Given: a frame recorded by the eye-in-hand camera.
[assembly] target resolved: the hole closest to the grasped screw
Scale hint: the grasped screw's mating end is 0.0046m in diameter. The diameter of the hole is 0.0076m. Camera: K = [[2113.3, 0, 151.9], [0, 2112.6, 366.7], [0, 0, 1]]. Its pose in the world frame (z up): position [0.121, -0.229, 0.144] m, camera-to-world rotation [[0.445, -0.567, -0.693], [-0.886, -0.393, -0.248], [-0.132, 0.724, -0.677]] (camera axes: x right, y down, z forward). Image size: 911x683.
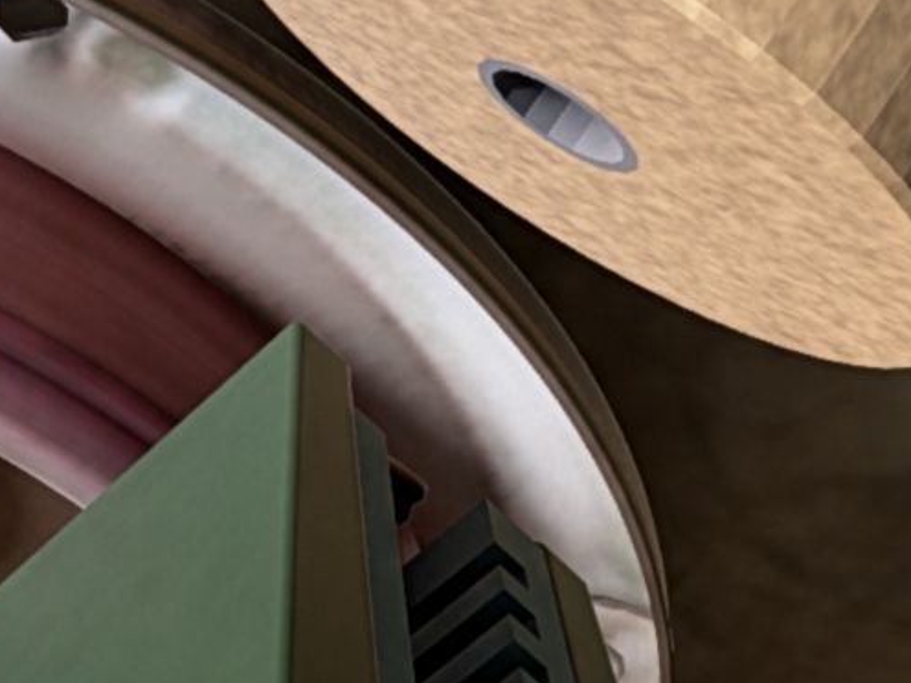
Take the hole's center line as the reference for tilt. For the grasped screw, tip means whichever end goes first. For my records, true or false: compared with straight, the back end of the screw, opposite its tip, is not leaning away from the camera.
False

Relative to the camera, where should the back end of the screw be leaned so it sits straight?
Toward the camera

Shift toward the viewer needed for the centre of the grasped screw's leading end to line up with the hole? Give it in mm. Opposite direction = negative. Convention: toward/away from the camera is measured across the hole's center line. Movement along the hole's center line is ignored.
-2.5

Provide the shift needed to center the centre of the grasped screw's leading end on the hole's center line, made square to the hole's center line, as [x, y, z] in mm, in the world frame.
[-2.2, 1.8, -2.5]

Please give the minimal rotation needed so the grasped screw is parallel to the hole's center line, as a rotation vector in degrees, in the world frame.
[1, 3, 0]

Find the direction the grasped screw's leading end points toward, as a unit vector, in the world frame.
[0.70, -0.22, -0.68]

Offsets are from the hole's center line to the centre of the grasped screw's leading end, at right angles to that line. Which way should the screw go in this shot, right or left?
It should go left.

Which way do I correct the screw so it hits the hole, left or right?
left

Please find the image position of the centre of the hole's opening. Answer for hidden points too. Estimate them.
[557, 116]

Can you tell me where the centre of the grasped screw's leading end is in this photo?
[391, 460]

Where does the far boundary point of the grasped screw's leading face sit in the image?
[389, 462]

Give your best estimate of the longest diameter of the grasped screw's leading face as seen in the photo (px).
99

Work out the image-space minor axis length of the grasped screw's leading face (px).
6

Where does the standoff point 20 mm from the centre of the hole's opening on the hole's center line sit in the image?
[329, 446]

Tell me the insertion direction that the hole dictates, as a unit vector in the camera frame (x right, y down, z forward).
[0.57, -0.82, 0.08]

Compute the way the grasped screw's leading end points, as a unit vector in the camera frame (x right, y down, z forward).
[0.59, -0.81, 0.03]

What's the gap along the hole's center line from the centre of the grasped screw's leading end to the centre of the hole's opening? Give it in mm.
19.1 mm

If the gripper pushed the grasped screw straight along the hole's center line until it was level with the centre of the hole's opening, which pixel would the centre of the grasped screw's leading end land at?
[614, 136]
